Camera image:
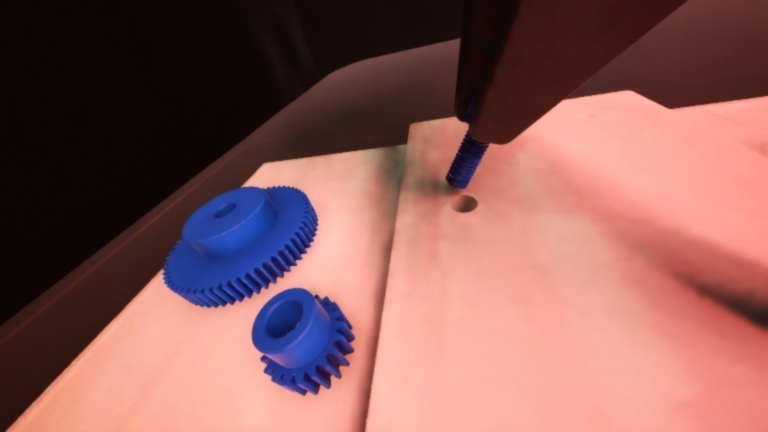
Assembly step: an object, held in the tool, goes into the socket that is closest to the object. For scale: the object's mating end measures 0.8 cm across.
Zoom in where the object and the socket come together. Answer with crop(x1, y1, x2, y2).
crop(400, 110, 520, 230)
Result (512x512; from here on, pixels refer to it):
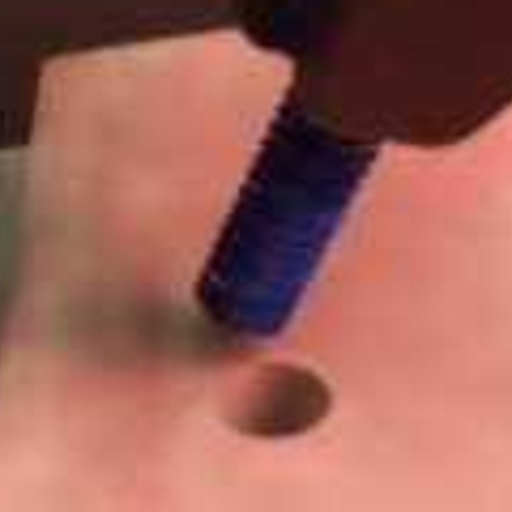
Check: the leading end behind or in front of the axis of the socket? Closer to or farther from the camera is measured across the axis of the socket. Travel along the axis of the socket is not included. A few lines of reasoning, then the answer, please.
Leading end at (238, 309), socket at (269, 398)
Gap along the axis ≈ 3.6 mm
Pushed straight in, it lands at (238, 344)
Its miss has a component of 54.1 px away from the viewer
Scale that way ≈ 7.75 px/mm
Offset = 54.1 / 7.75 = 7.0 mm
Answer: Behind
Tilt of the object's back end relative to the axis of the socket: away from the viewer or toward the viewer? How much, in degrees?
8° away
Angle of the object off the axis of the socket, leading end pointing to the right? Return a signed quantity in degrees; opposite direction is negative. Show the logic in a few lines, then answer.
Leading end at (238, 309)
10 mm back along its center line: (293, 199)
If it were straight, that would be at (237, 200)
The difference has a component of 56.2 px to the right
At about 14.01 px/mm, that's 56.2 / 14.01 = 4.0 mm
Its back end leans asin(4.0 / 10) = 24° that way, so its leading end points to the left
Answer: -24
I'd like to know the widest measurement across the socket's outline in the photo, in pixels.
118
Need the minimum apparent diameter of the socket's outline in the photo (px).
73
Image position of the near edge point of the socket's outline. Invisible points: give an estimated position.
(269, 436)
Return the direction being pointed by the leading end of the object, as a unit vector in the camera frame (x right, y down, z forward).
[-0.22, 0.74, 0.63]
